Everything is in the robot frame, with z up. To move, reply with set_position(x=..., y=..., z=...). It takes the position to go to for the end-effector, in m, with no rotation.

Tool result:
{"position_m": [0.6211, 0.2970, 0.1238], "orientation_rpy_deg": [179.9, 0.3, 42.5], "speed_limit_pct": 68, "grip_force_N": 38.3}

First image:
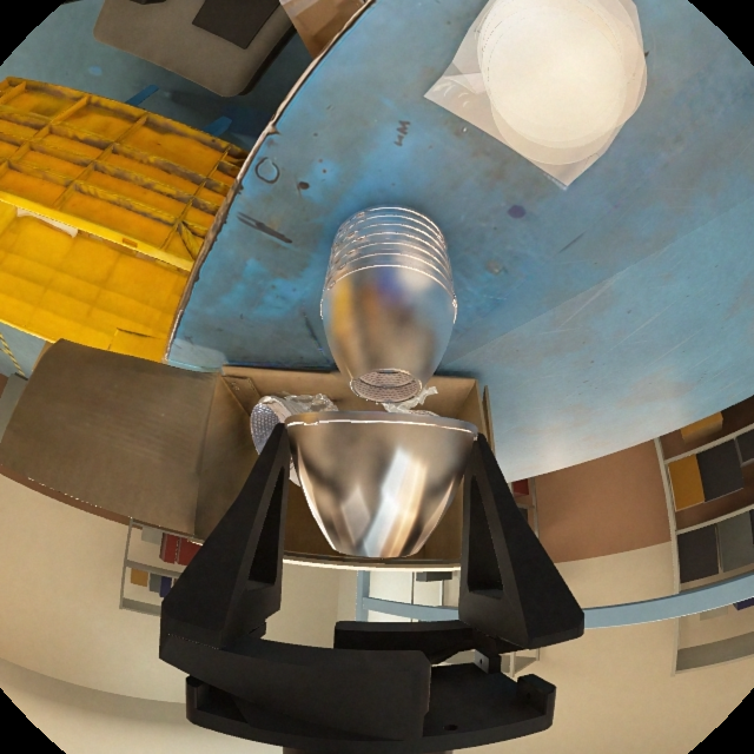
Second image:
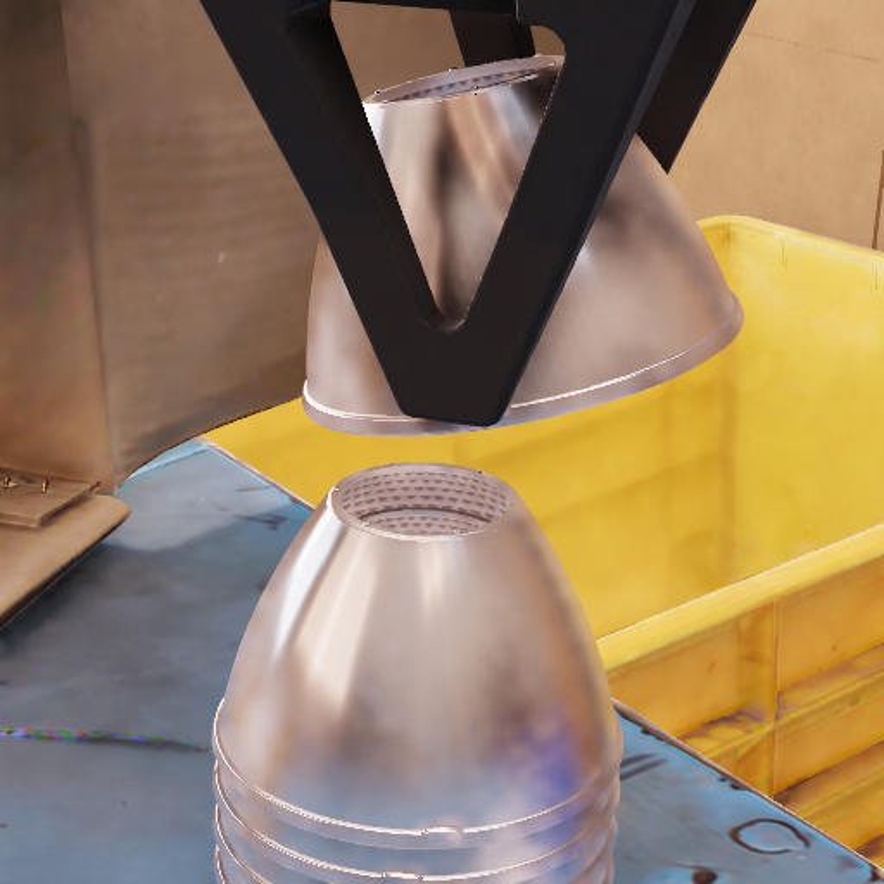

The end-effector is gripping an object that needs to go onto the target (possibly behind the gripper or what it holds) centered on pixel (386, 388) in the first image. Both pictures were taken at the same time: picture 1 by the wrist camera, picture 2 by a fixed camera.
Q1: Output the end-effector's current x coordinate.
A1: 0.6211
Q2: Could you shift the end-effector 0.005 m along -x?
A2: set_position(x=0.6161, y=0.2970, z=0.1238)
